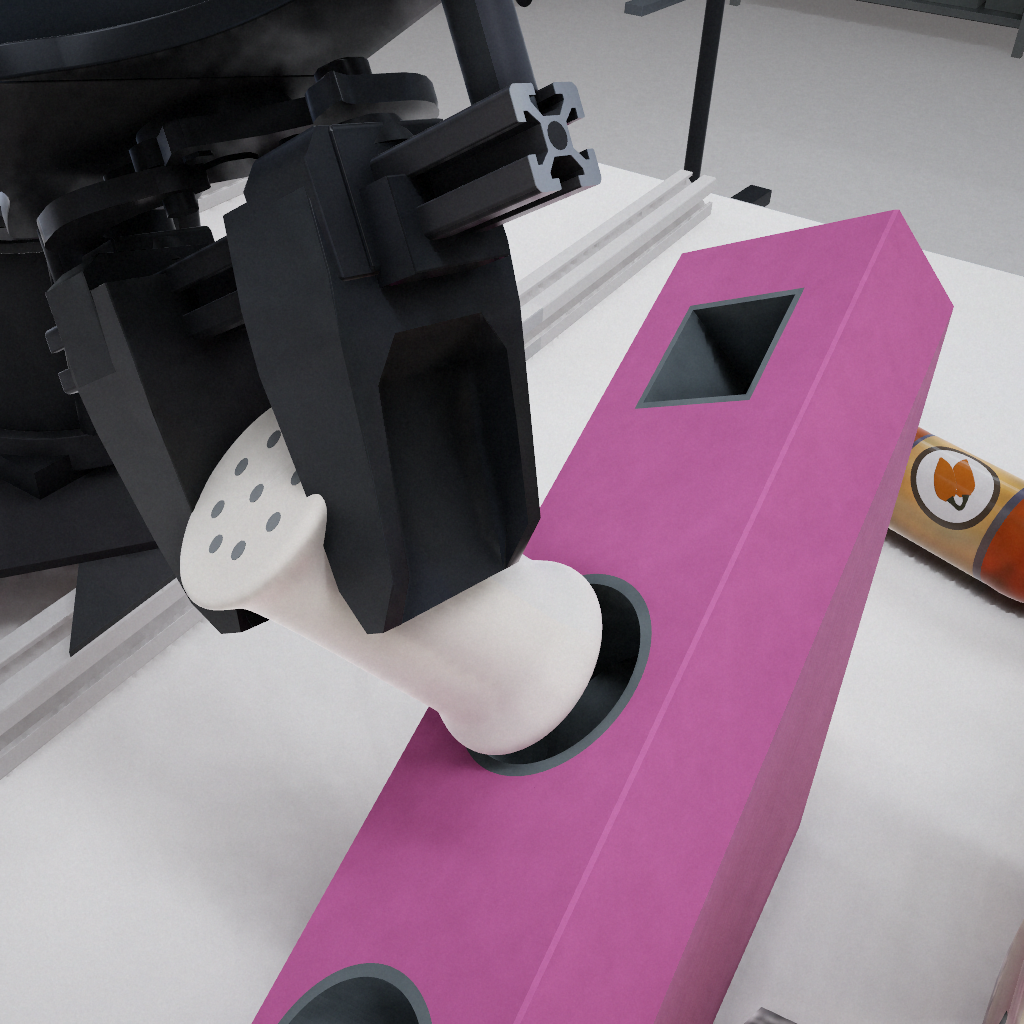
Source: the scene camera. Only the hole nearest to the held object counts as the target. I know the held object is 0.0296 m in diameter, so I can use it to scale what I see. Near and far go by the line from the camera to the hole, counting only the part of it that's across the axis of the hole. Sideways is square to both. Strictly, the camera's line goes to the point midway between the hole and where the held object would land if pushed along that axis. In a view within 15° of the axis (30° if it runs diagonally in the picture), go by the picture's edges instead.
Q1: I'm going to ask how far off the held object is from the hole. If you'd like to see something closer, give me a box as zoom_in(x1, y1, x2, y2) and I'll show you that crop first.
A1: zoom_in(160, 280, 720, 840)
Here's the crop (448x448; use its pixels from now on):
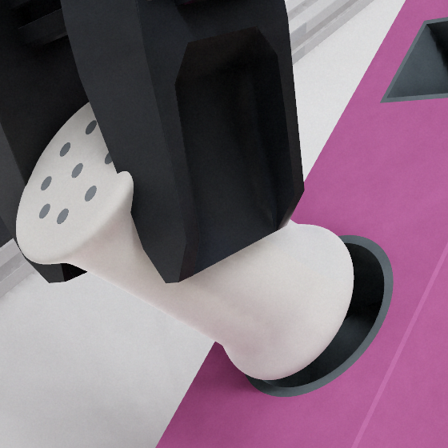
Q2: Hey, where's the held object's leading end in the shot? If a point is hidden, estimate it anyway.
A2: [290, 302]
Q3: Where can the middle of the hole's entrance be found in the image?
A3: [313, 312]
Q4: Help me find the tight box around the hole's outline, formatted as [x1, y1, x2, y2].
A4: [247, 243, 384, 387]
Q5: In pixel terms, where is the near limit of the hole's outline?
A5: [356, 350]
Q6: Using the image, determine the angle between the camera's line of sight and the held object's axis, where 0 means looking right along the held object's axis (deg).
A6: 49
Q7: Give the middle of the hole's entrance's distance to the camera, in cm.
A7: 16.9 cm
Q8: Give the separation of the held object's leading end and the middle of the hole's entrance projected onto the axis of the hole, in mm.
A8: 4
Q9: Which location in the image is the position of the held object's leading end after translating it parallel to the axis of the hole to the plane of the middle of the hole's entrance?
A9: [303, 315]
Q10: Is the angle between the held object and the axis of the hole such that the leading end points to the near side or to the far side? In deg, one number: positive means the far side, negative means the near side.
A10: 4
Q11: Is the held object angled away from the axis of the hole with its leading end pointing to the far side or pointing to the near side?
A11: Far side
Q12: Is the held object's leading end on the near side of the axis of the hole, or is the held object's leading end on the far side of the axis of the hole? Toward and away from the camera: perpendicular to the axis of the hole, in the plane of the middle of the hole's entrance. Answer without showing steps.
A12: Far side
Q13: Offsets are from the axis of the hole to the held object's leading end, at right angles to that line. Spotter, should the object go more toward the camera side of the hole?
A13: Yes
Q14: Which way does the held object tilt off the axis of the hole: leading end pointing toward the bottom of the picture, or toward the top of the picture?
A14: Up
